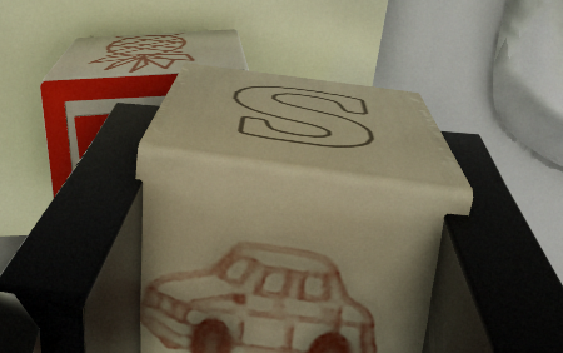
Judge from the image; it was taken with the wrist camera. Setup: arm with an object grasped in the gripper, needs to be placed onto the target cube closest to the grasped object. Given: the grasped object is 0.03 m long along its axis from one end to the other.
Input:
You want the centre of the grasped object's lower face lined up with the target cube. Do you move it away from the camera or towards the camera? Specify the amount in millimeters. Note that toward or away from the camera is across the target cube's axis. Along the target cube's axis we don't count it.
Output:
0.9 mm away
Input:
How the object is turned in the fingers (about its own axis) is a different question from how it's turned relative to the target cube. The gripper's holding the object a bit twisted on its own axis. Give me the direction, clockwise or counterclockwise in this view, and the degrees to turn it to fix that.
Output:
Counterclockwise, 3.2°
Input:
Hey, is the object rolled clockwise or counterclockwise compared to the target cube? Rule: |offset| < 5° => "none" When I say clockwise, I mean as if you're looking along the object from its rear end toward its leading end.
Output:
Clockwise
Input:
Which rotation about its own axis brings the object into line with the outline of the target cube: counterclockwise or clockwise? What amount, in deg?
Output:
8.6° counterclockwise
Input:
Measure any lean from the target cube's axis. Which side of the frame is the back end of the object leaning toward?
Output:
Left
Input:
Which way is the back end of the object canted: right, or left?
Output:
It's canted left.
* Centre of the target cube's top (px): [151, 173]
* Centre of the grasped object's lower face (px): [284, 176]
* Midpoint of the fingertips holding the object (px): [285, 193]
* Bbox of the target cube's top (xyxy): [36, 69, 256, 268]
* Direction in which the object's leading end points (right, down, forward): [0.13, -0.33, 0.94]
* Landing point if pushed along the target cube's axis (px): [280, 161]
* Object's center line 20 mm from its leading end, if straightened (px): [305, 252]
